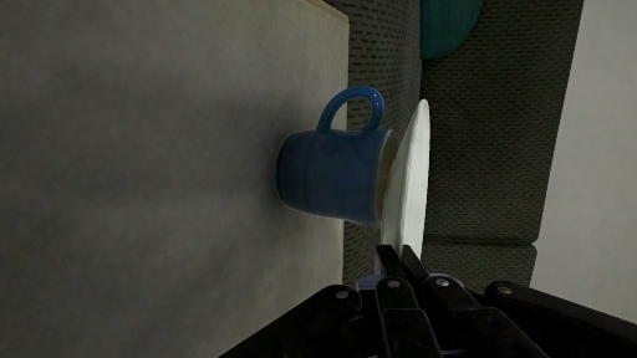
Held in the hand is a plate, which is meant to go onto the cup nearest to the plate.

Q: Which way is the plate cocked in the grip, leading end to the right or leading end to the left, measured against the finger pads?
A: left
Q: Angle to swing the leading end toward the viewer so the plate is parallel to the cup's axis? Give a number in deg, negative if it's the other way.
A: -1
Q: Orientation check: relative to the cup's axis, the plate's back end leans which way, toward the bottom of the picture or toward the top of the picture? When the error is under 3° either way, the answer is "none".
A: none
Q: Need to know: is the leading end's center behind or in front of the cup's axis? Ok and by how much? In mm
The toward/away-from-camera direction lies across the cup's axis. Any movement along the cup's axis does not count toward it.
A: Hard to tell from this view: probably between 2 mm in front and 15 mm behind. I'd look again from closer, or from another side.
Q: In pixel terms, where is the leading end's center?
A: (391, 213)
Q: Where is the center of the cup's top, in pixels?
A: (388, 179)
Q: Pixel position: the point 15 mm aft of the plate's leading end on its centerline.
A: (416, 216)
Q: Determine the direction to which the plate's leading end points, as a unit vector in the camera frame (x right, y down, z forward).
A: [-0.93, -0.08, 0.35]
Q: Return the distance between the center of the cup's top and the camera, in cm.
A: 22.7 cm
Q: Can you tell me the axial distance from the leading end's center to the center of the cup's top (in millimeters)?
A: 4 mm
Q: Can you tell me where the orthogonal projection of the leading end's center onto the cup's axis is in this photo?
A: (394, 179)
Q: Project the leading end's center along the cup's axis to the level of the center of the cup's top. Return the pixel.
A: (385, 212)
